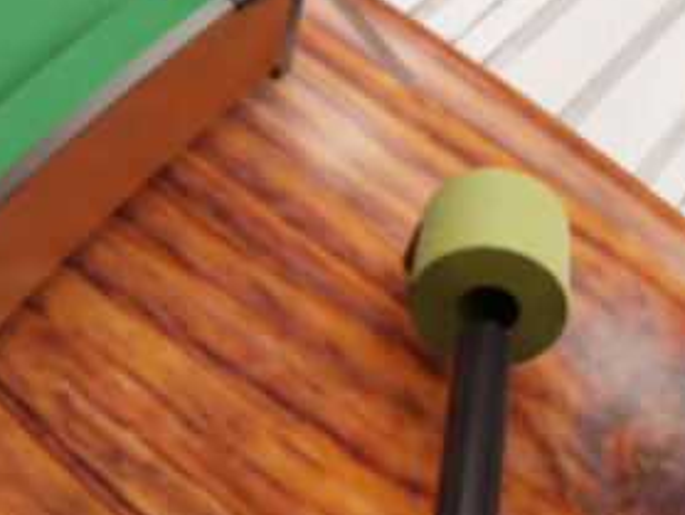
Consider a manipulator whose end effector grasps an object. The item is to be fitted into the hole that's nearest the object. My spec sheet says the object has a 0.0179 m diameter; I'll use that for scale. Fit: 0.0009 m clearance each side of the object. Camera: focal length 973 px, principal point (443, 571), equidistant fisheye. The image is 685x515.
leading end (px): (483, 335)
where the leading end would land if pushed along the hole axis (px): (485, 317)
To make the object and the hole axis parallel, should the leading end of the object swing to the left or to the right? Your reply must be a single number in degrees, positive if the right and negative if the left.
0
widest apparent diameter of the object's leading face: 49 px
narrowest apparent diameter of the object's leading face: 37 px
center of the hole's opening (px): (488, 310)
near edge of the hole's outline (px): (490, 285)
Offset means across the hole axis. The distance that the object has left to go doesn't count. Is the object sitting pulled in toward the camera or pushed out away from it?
Pushed out away from the camera, 2.9 mm.
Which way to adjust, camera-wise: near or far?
Near.
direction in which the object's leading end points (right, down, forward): [0.09, -0.81, 0.58]
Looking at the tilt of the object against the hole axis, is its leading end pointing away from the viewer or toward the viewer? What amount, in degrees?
away, 1°
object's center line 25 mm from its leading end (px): (478, 392)
